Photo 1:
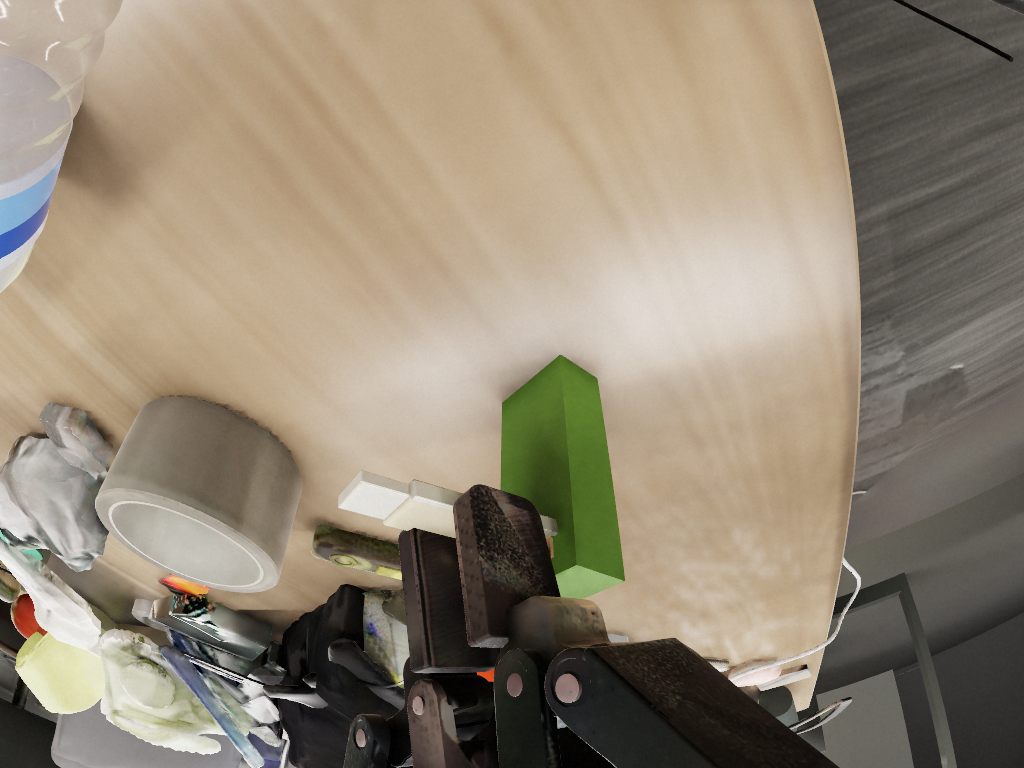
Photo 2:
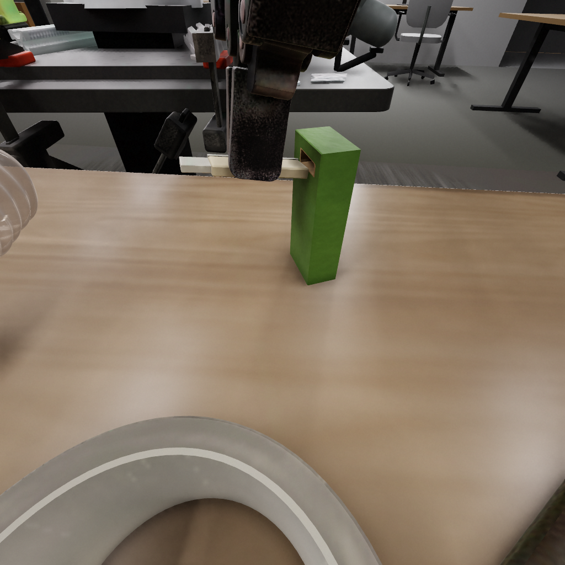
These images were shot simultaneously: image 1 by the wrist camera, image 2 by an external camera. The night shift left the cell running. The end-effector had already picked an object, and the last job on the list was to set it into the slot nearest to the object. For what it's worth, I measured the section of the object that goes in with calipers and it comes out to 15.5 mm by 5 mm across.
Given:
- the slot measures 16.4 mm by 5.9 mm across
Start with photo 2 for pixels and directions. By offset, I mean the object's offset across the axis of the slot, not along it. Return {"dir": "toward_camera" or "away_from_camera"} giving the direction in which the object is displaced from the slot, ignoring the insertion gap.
{"dir": "away_from_camera"}
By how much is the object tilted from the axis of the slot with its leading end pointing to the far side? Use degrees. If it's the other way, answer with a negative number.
+3
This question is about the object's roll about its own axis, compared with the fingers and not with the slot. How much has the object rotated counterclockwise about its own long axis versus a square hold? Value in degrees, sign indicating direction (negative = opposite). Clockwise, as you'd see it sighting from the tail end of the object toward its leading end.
+1
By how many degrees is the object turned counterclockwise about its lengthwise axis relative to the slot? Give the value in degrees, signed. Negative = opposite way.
+6
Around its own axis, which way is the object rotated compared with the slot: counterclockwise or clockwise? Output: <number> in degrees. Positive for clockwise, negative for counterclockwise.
-6
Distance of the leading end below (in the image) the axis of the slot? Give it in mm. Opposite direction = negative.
+2.4
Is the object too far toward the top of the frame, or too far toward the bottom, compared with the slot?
Too far toward the bottom
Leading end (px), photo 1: [538, 538]
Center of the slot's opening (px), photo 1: [529, 557]
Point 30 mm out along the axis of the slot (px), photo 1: [436, 523]
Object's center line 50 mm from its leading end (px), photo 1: [371, 496]
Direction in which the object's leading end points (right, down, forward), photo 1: [0.76, 0.34, 0.56]
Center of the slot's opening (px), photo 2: [307, 162]
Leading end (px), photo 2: [302, 168]
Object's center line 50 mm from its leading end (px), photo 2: [194, 164]
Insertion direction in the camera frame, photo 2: [0.95, -0.21, 0.23]
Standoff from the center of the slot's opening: 0.3 mm
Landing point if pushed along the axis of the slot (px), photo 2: [303, 168]
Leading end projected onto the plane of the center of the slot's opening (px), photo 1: [539, 538]
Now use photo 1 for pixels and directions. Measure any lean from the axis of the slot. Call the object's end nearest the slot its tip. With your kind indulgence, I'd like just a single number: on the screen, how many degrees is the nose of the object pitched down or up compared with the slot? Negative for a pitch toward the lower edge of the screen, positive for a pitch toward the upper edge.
+7°
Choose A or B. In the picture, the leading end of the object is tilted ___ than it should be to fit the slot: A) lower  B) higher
B
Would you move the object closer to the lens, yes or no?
No
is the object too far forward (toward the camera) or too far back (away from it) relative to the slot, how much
too far forward, 0.9 mm
